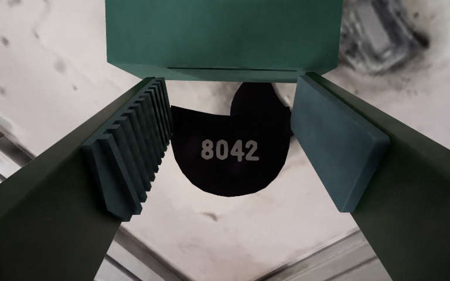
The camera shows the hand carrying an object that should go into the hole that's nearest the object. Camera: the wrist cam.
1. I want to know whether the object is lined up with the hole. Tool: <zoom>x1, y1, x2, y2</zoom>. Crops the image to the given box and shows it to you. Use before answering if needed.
<zoom>110, 10, 320, 220</zoom>
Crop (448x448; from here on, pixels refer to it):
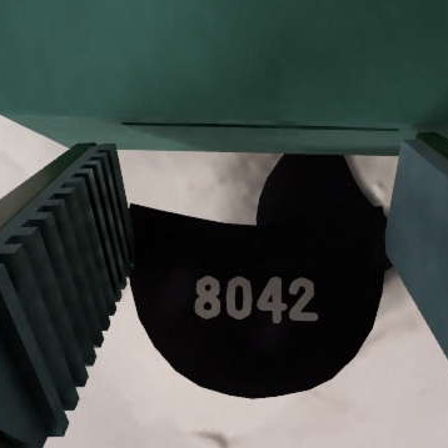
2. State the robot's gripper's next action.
Tilt the object's back end 10° away from the camera, pivoting on its leading end. Move the object 0.0043 m towards the camera. Then guide it straight in.
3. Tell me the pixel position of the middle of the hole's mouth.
(259, 126)
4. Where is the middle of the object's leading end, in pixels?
(256, 202)
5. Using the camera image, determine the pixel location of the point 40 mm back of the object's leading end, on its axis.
(251, 397)
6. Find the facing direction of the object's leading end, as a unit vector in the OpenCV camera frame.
[0.03, -1.00, 0.07]
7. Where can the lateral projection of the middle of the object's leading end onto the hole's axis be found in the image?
(257, 201)
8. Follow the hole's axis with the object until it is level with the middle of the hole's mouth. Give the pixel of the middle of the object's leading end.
(258, 132)
